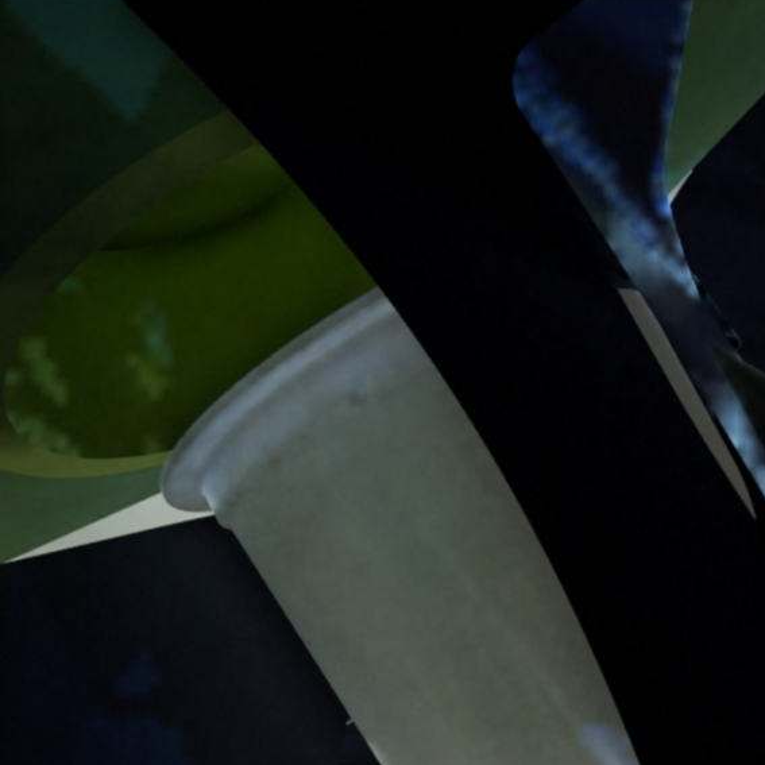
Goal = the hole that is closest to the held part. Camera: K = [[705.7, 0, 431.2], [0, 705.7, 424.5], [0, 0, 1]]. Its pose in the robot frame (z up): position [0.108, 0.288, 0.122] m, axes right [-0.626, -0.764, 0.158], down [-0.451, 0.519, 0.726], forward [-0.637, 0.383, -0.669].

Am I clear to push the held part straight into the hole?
No. Move the held part 4.9 mm left and 6.1 mm toward the camera. Then push it straight in.

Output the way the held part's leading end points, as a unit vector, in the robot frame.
[0.59, 0.00, -0.81]

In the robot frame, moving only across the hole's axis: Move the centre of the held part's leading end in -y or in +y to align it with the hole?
+y

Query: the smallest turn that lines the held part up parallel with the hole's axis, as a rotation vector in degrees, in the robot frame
[0, 0, 0]
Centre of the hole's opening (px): x=317, y=311
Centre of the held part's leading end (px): x=415, y=375
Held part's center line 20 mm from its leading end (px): x=521, y=556
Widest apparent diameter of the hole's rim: 625 px
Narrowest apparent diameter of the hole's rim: 252 px
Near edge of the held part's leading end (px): x=378, y=284
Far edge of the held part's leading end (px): x=432, y=417
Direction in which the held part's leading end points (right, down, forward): [-0.49, -0.85, 0.16]
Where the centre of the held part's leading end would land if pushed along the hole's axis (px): x=373, y=305
